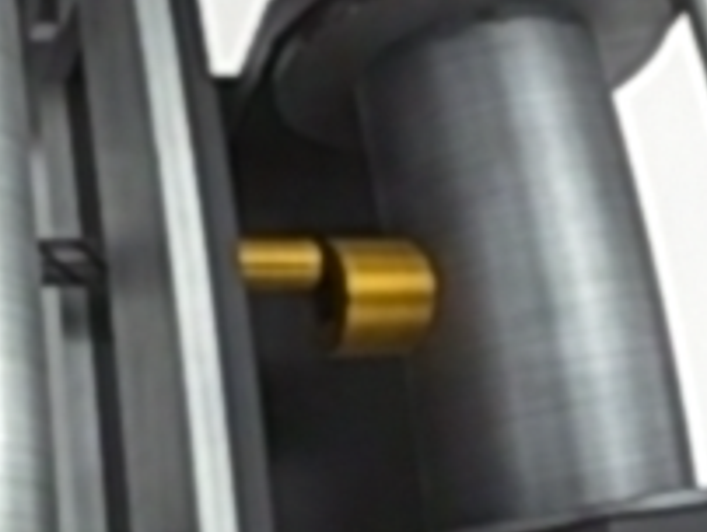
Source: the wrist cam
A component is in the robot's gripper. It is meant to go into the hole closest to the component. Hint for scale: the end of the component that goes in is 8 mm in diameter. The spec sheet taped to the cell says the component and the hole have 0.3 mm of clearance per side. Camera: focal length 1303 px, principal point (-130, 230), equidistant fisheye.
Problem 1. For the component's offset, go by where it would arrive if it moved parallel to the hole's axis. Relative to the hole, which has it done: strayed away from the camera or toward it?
toward
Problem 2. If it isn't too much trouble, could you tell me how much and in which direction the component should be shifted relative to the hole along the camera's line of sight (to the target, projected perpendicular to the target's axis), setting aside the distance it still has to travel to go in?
4.5 mm away from the camera
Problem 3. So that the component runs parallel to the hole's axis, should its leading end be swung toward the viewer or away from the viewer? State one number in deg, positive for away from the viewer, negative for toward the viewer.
-0.3
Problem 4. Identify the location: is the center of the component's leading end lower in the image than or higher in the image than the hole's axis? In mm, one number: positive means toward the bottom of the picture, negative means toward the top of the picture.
-5.8
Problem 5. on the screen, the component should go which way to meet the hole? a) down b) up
a
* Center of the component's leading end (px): (312, 264)
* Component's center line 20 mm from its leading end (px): (203, 264)
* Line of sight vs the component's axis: 64.6°
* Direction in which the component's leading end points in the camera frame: [0.99, 0.01, 0.10]
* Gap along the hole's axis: 4.2 mm
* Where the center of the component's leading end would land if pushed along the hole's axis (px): (334, 264)
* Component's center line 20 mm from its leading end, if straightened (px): (203, 264)
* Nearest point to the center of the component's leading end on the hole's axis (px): (302, 298)
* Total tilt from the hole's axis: 0.5°
